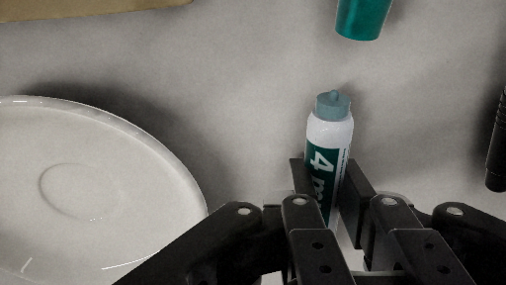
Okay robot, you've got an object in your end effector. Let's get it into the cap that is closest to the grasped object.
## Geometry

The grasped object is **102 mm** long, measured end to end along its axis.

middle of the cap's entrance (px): (356, 31)
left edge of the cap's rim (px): (336, 27)
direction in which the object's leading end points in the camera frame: [0.01, -0.85, -0.53]
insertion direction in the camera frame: [0.09, -0.78, -0.62]
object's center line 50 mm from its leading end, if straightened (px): (310, 187)
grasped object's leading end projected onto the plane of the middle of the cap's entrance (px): (349, 30)

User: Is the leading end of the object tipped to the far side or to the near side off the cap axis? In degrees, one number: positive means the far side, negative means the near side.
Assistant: 5

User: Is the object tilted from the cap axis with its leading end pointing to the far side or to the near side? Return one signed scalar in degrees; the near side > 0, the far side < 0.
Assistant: -5

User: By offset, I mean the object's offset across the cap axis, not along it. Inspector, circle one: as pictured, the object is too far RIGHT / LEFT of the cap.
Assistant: Left

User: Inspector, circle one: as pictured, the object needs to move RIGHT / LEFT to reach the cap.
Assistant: Right

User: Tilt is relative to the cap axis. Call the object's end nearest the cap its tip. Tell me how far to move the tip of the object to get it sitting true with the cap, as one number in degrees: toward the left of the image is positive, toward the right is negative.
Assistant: -6°

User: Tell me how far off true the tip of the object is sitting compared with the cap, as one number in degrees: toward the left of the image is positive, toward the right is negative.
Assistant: 6°
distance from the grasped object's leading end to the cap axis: 2 mm
